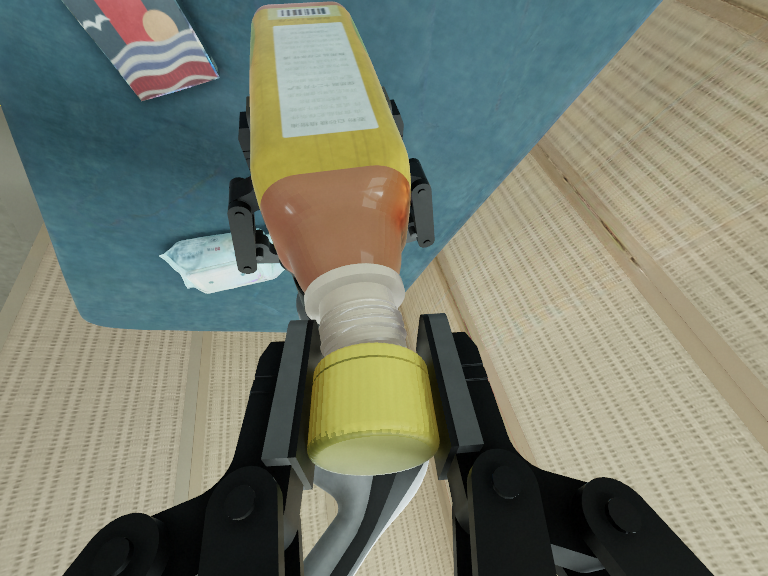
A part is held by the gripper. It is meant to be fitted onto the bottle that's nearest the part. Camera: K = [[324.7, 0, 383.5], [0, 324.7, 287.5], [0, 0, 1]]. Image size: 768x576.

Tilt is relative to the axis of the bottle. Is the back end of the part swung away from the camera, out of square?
No
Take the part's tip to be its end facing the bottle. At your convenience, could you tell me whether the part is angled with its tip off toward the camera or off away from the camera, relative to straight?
Away
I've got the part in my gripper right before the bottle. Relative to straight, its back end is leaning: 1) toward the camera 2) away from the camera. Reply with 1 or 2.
1
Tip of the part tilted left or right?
Right
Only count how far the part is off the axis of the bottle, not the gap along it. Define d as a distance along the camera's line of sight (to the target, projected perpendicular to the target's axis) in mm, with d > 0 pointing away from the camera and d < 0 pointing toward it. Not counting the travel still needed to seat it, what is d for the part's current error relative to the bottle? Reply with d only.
-5.8
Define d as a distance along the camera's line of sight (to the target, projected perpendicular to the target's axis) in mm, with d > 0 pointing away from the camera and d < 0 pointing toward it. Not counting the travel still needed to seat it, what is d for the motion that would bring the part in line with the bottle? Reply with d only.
5.8
